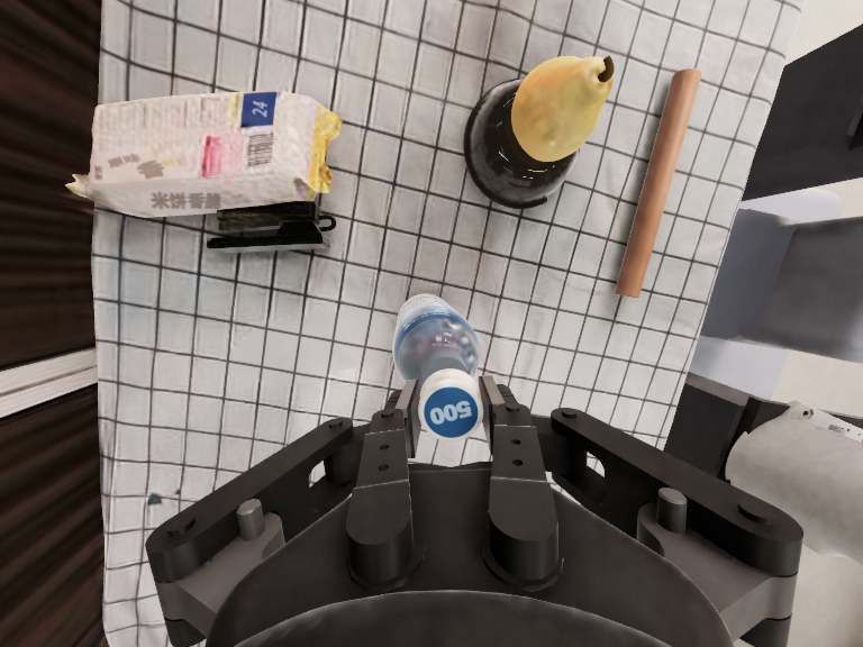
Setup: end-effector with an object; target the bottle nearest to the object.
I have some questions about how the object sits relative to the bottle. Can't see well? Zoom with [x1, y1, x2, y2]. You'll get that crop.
[380, 350, 500, 470]
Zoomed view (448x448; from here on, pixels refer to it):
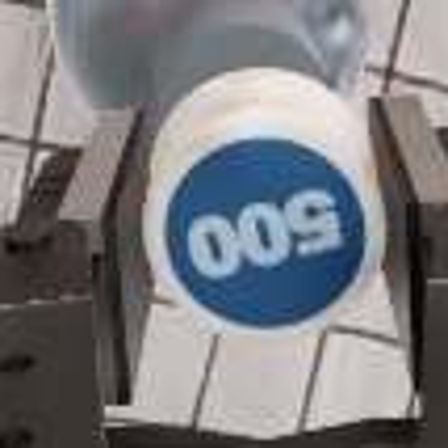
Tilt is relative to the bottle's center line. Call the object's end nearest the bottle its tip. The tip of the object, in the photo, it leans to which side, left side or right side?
right
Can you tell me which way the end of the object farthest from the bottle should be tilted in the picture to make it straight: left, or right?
Right
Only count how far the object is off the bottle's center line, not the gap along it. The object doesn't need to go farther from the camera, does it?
No, it doesn't.
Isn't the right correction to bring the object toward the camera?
Yes
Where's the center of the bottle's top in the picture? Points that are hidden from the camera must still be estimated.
(246, 105)
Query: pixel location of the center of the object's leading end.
(262, 177)
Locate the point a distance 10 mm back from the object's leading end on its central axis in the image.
(263, 209)
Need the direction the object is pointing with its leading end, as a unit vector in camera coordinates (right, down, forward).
[0.05, -0.16, 0.99]
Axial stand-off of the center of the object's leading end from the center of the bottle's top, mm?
14.4 mm
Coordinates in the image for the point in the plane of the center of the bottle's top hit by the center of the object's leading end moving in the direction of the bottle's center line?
(248, 137)
